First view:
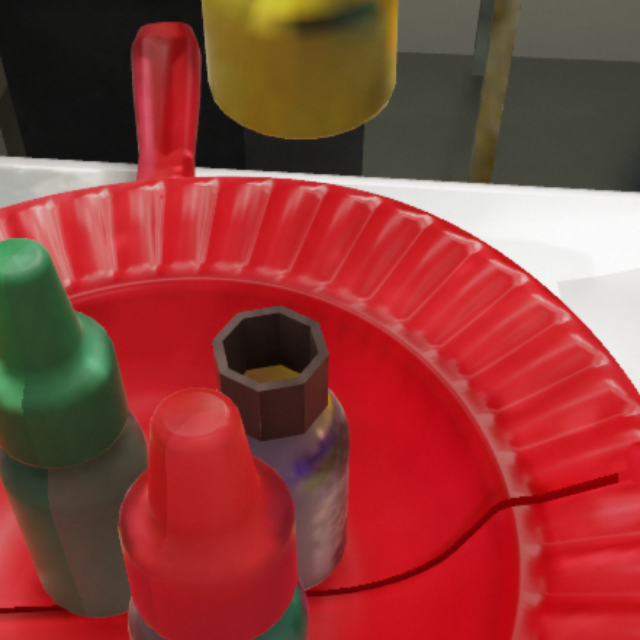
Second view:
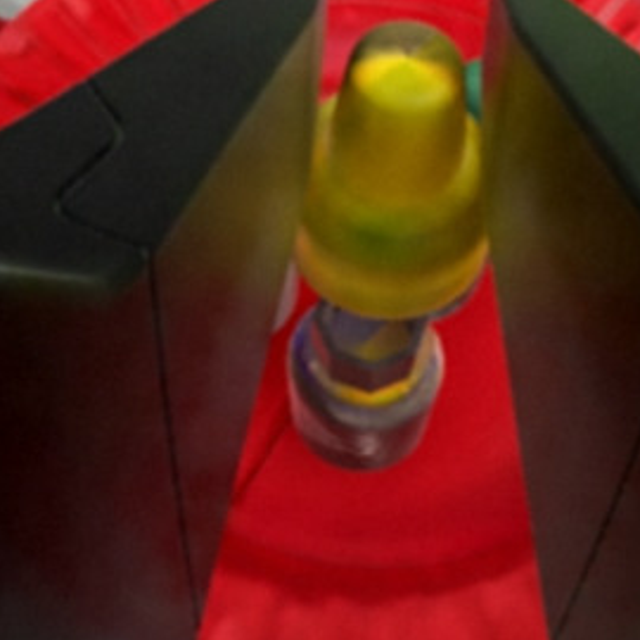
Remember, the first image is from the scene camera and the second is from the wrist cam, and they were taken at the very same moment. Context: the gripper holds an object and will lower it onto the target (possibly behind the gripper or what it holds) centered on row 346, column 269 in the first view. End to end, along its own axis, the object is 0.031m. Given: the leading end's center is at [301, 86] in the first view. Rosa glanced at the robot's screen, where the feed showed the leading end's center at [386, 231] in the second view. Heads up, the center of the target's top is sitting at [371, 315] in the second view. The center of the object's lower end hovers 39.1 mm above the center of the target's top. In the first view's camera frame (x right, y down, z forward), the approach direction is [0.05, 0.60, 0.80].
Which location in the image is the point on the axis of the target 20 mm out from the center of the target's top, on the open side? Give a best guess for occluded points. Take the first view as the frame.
[264, 236]
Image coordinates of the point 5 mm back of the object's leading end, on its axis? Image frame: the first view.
[301, 44]
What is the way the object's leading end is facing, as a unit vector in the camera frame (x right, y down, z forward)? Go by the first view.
[0.05, 0.60, 0.80]
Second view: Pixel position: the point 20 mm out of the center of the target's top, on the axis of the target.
[378, 258]
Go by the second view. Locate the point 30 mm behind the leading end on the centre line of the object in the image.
[408, 66]
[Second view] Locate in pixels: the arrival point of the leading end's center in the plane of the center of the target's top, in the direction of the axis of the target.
[369, 351]
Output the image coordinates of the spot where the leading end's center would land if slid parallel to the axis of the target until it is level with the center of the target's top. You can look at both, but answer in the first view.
[303, 333]
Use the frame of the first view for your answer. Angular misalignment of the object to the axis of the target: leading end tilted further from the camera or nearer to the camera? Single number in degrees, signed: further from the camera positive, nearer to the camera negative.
0
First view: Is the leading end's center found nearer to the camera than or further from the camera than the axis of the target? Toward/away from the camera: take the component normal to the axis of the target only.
further
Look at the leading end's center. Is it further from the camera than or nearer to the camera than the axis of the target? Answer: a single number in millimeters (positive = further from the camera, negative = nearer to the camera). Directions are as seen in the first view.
2.5
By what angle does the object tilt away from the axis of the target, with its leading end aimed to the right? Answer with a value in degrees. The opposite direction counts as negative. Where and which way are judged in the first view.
0
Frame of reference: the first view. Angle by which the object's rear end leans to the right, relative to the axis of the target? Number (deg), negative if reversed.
0
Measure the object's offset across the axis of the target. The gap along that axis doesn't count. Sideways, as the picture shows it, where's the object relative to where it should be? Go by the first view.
Too far right
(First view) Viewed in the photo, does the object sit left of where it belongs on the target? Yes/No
No
